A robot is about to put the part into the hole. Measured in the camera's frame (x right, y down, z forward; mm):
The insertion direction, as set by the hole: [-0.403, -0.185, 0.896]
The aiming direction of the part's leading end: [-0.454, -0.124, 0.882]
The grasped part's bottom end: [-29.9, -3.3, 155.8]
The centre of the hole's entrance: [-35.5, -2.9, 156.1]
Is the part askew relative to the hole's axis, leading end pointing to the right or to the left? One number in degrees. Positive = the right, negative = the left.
-3.3
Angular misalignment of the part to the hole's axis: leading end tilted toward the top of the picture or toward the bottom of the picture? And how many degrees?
3.3 deg down
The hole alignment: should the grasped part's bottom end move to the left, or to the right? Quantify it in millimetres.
5.0 mm left
